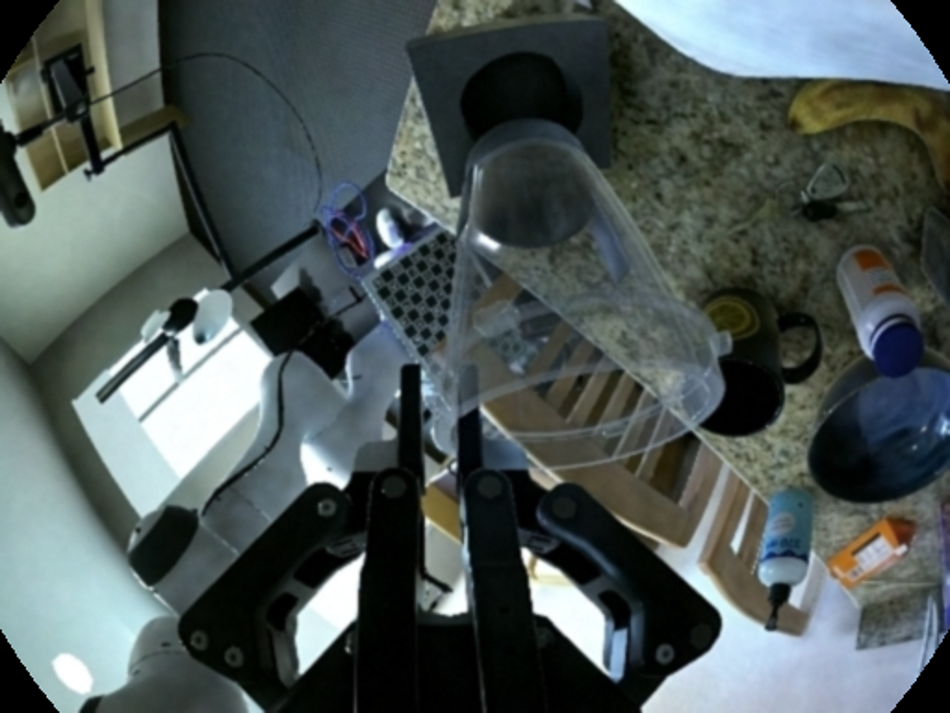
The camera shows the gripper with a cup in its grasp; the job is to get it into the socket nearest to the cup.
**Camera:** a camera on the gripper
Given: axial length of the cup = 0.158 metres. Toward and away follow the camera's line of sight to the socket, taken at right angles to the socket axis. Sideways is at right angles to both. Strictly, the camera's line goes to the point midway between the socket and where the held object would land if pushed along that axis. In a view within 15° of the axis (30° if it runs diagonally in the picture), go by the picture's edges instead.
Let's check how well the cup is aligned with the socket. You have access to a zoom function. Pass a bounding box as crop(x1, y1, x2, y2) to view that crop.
crop(210, 0, 780, 570)
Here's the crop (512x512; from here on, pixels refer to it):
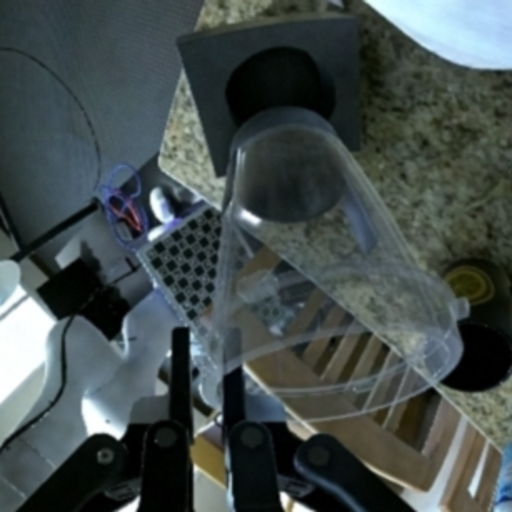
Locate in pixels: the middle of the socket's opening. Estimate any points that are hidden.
[282, 98]
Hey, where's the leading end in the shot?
[285, 153]
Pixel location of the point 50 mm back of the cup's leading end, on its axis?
[297, 199]
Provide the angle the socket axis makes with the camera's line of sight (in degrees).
23°
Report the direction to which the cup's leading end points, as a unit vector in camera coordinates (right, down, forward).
[-0.03, -0.86, 0.52]
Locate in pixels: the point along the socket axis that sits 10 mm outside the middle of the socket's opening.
[286, 102]
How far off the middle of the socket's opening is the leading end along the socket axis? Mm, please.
Unclear from this far: roughly 18 to 44 mm. A closer look would settle it.
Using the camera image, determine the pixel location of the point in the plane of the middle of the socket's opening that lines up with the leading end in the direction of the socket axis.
[275, 135]
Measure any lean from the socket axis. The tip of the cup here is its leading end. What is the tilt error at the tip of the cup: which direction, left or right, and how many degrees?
Right, 6°
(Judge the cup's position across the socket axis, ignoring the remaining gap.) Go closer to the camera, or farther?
Closer.
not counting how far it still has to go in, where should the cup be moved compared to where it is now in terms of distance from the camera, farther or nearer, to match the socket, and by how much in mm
nearer, 23.6 mm
